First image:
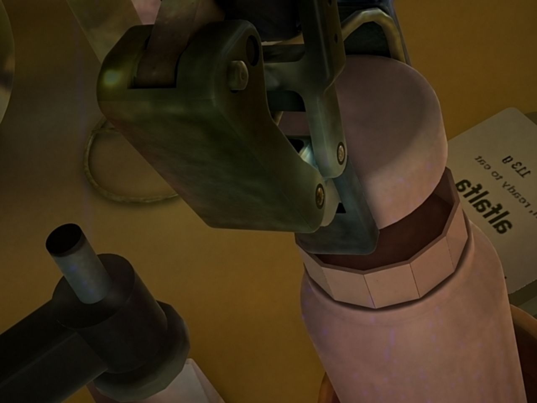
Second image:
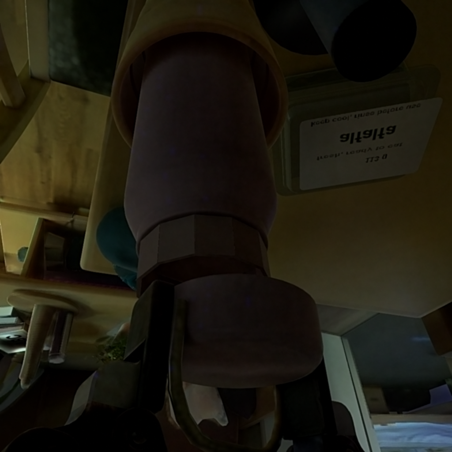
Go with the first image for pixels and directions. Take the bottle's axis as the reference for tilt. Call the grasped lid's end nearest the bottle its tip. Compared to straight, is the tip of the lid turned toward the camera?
No
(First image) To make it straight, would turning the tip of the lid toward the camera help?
Yes
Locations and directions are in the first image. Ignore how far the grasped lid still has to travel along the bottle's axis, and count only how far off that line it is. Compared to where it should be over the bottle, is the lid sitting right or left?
left
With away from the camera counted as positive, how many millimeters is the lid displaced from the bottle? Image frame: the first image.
11 mm
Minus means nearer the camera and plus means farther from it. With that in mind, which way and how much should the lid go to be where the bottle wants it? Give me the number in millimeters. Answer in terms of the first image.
-11 mm
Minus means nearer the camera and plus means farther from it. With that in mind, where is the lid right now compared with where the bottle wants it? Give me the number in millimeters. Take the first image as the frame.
+11 mm
